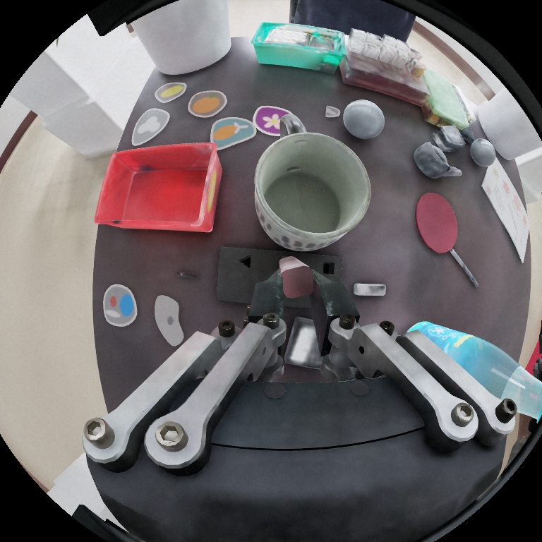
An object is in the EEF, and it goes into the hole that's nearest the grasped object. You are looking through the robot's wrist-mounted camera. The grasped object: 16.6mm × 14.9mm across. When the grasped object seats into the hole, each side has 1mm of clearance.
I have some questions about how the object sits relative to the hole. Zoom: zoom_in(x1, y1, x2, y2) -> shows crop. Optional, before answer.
zoom_in(260, 210, 360, 310)
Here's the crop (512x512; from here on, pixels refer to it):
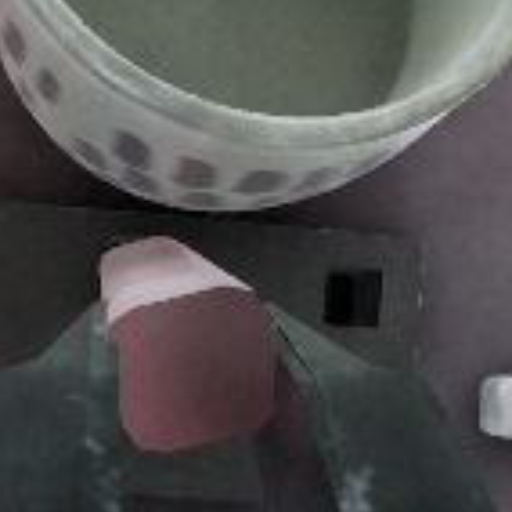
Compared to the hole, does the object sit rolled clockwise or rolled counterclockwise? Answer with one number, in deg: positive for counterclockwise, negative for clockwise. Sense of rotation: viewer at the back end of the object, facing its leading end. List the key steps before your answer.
Across its leading end, its midline runs from [104, 288] to [185, 268]
Matched to the hole, that would run from [103, 274] to [186, 281]
So it's rolled about 18° counterclockwise
Answer: 18
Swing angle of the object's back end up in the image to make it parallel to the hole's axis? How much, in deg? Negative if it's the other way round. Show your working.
Leading end at [145, 278]
50 mm back along its center line: [159, 304]
If it were straight, that would be at [172, 264]
The difference has a component of 40.1 px down in the image
At about 6.53 px/mm, that's 40.1 / 6.53 = 6.1 mm
Its back end leans asin(6.1 / 50) = 7° that way, so its leading end points up in the image
Answer: 7
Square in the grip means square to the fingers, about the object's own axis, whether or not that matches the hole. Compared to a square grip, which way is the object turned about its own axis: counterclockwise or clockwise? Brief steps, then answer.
Across its leading end, its midline runs from [104, 288] to [185, 268]
Square in the fingers, that would run from [103, 277] to [186, 279]
So it's rolled about 16° counterclockwise
Answer: Counterclockwise
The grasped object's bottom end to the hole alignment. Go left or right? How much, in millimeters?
Right, 0.2 mm
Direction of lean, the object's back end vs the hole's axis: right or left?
Left
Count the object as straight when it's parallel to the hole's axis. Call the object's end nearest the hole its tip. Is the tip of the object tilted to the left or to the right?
The tip is tilted to the right.
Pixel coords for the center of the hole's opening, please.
[145, 278]
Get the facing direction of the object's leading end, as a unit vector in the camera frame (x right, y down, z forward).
[0.03, -0.11, 0.99]
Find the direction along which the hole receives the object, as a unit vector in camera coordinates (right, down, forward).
[-0.01, 0.01, 1.00]
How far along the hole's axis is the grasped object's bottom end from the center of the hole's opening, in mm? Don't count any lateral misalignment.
Hard to tell from nearly end-on: probably 0 to 8 mm. A look from the side would settle it.
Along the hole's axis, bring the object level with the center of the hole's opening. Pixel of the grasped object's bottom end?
[144, 278]
